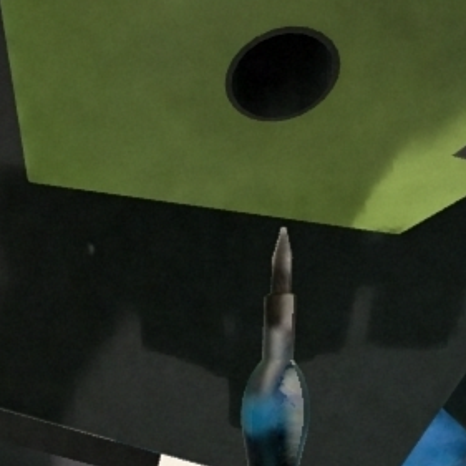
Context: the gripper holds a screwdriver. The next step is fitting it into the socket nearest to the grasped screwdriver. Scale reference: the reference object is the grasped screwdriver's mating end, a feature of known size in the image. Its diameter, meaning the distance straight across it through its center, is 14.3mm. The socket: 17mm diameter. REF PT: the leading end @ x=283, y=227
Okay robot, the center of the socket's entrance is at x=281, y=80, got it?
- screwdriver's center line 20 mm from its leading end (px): x=278, y=343
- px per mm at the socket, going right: 6.1
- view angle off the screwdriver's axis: 78 degrees
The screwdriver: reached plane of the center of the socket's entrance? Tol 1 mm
no
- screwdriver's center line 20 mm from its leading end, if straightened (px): x=287, y=341
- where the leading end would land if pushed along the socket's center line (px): x=279, y=90
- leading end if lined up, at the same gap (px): x=286, y=222
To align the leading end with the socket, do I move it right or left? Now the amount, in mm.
0 mm
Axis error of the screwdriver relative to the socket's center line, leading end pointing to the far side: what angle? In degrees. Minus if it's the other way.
-10
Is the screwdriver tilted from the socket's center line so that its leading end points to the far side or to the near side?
near side
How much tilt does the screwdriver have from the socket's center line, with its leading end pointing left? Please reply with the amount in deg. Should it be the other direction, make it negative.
-5
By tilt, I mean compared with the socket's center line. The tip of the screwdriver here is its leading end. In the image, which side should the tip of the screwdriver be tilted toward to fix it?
Left
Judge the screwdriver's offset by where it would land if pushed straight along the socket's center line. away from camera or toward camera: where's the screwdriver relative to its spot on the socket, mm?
away from camera, 2 mm
